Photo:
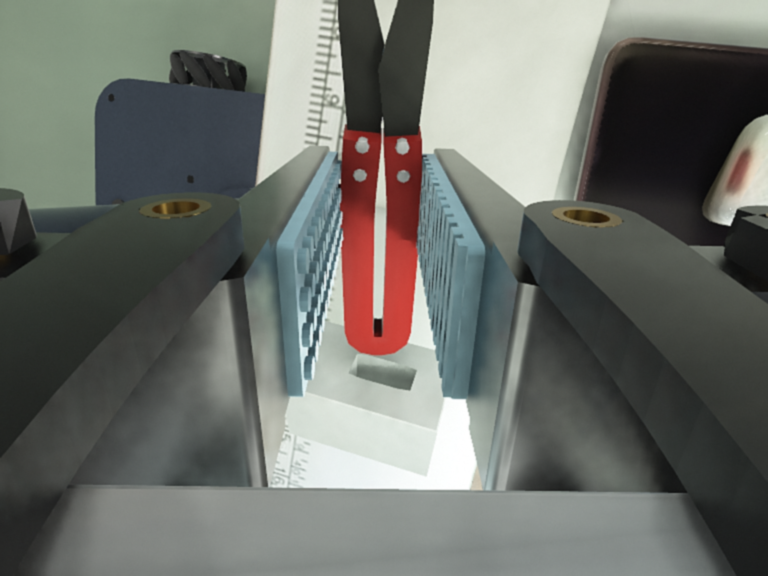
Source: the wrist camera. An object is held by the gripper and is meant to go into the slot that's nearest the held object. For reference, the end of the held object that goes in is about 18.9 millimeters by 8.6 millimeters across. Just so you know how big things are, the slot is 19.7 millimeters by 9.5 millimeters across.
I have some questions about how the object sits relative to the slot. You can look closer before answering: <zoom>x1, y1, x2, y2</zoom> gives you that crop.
<zoom>220, 110, 590, 480</zoom>
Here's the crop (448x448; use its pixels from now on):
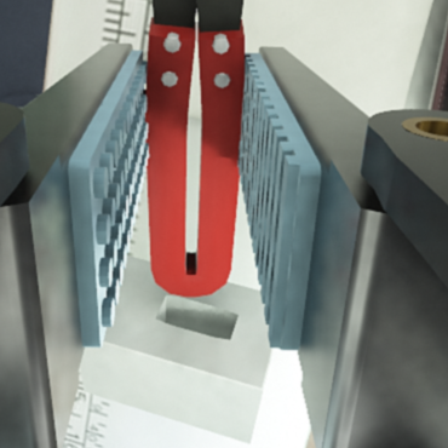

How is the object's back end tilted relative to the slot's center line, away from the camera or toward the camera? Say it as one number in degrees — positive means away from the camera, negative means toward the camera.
0

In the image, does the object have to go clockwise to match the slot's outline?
Yes.

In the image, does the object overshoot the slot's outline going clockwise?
No.

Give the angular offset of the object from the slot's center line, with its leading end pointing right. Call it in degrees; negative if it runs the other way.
2

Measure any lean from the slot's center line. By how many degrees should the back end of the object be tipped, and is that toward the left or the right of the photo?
2°, toward the right.
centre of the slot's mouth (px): (197, 316)
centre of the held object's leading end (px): (190, 285)
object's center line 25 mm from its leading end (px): (192, 209)
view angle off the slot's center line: 39 deg
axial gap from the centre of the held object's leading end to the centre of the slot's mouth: 7.7 mm
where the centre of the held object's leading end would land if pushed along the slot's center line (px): (189, 305)
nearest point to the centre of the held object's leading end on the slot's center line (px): (199, 296)
